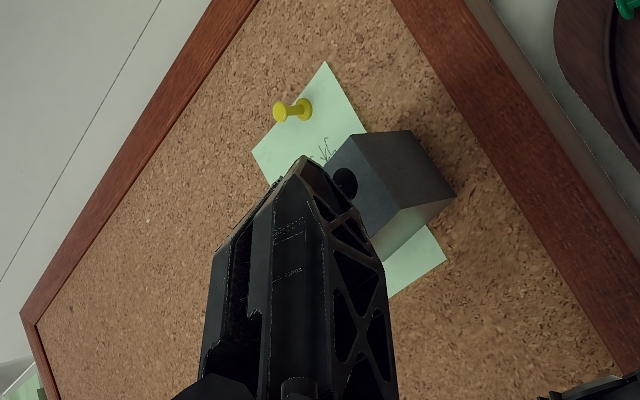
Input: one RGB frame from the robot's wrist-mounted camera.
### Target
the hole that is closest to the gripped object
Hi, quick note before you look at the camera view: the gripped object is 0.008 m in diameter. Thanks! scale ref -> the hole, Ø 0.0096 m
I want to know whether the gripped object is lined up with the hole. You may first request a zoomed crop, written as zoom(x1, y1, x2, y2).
zoom(280, 140, 380, 240)
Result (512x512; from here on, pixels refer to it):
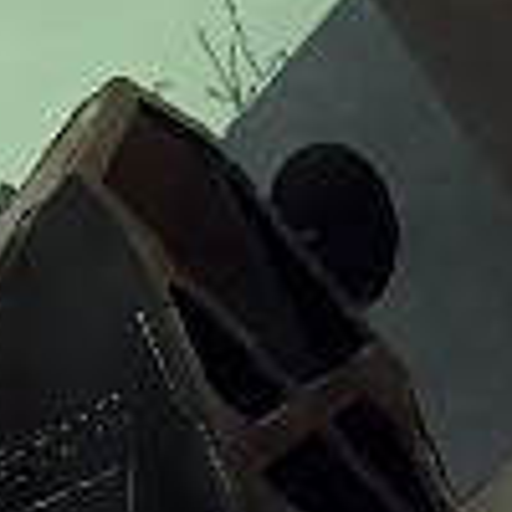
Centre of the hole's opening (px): [330, 230]
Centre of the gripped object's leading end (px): [316, 233]
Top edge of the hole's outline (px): [316, 142]
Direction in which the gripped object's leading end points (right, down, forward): [0.57, -0.15, 0.81]
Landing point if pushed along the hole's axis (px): [328, 231]
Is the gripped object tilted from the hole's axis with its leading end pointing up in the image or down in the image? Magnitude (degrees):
Up, 3 degrees
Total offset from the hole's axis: 0.0 cm
